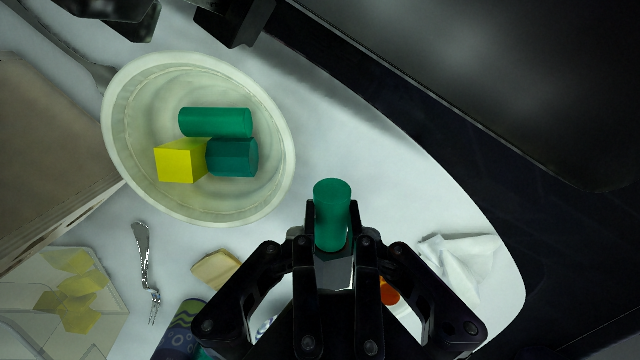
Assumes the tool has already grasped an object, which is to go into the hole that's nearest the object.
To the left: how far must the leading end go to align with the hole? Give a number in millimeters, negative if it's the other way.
-0.3

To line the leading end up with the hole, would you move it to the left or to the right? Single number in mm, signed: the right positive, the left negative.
0.3

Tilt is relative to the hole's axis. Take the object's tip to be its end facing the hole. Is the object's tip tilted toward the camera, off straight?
No.

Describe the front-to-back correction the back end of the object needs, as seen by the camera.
Leaning away from the camera

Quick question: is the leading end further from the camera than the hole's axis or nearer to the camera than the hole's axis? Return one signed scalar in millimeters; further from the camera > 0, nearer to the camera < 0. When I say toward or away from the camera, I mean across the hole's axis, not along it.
-0.6
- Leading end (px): (330, 238)
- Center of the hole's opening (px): (330, 241)
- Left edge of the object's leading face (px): (314, 237)
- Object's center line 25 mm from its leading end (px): (330, 220)
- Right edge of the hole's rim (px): (347, 242)
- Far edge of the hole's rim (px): (330, 229)
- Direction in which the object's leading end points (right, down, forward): [0.00, 0.76, 0.65]
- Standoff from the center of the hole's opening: 3.6 mm
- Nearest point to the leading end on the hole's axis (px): (330, 238)
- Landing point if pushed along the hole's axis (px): (329, 241)
